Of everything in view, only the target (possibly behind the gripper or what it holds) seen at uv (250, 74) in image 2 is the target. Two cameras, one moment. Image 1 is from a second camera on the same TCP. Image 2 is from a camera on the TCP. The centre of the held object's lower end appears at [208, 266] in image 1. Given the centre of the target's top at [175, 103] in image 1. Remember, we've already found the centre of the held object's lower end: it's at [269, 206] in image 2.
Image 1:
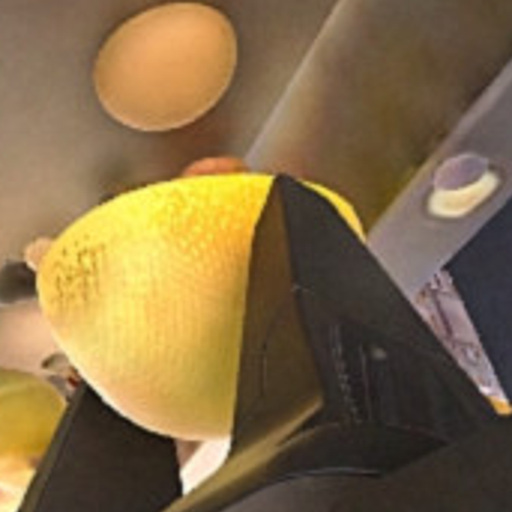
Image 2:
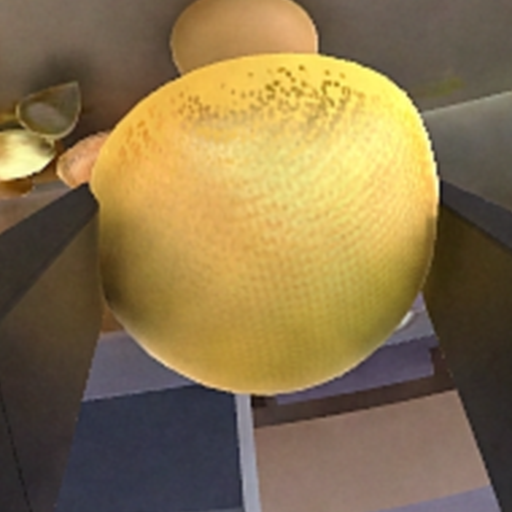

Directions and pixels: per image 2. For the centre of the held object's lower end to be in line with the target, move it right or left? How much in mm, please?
0 mm
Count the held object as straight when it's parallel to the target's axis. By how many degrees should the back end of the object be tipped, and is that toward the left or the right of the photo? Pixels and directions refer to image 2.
3°, toward the right.
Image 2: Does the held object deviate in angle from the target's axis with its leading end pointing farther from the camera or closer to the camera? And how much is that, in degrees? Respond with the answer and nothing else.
closer, 3°
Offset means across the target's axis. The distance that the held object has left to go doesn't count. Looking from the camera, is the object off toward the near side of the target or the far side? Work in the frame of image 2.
Near side
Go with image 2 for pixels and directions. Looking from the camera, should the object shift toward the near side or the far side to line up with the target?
Far side
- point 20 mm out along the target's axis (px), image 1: [195, 176]
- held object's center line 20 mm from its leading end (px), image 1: [236, 368]
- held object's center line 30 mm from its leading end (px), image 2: [282, 369]
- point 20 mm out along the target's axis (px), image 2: [259, 134]
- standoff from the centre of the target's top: 42 mm
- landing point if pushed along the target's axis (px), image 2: [247, 65]
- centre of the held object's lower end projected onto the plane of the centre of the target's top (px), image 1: [164, 101]
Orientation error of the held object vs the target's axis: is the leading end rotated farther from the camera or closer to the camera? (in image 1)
closer
